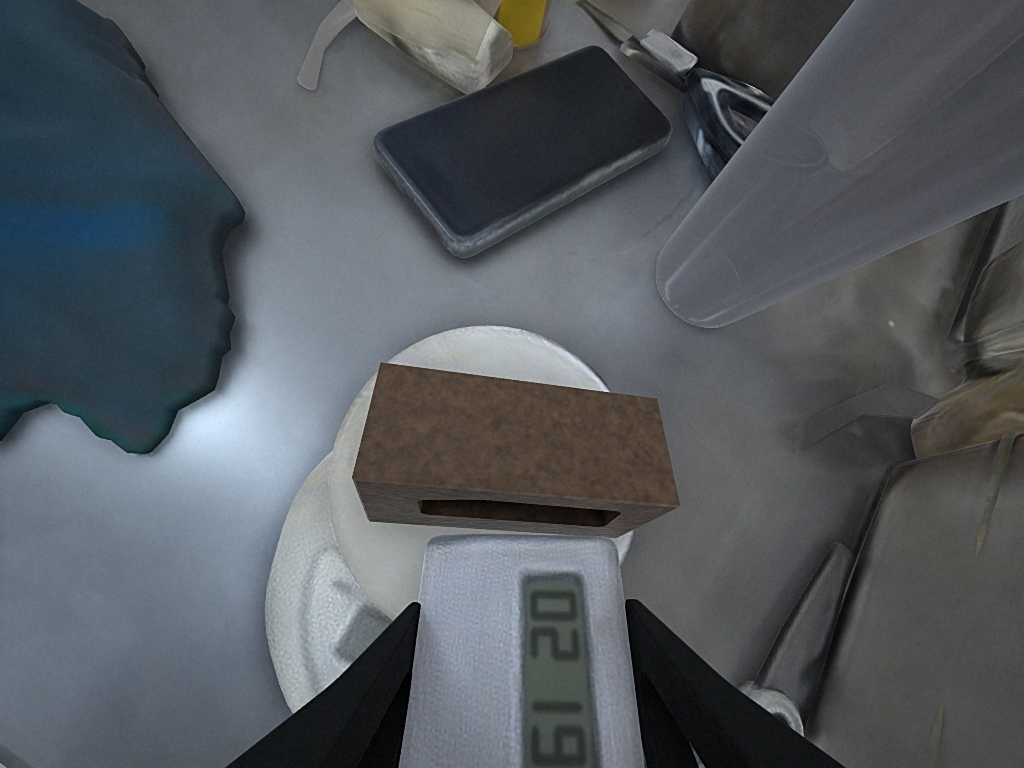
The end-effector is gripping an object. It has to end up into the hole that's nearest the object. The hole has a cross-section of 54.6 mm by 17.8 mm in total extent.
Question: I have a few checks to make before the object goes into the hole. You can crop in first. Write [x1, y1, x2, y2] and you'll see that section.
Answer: [390, 398, 760, 768]
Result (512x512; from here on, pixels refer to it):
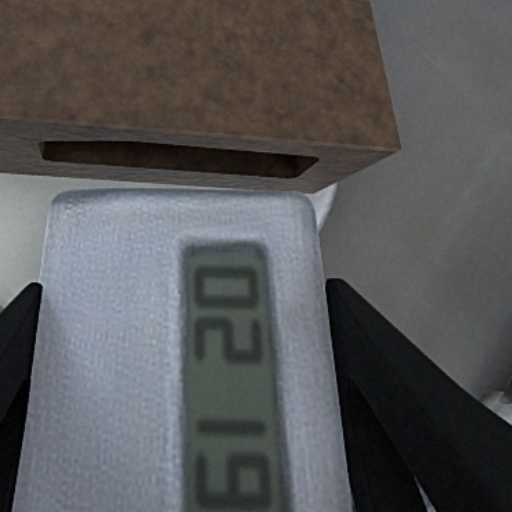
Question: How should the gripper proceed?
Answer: Twist the object 12° clockwise, as seen from its rear end. Shift the object 10.9 mm closer to the camera. Then guide it straight in.
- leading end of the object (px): [182, 195]
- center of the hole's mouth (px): [180, 158]
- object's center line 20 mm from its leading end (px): [182, 307]
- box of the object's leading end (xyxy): [55, 185, 308, 205]
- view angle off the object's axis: 78°
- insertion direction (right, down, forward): [0.02, -0.84, 0.55]
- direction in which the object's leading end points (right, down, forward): [0.02, -0.83, 0.55]
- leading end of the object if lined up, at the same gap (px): [180, 182]
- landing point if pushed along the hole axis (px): [182, 173]
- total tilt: 0°
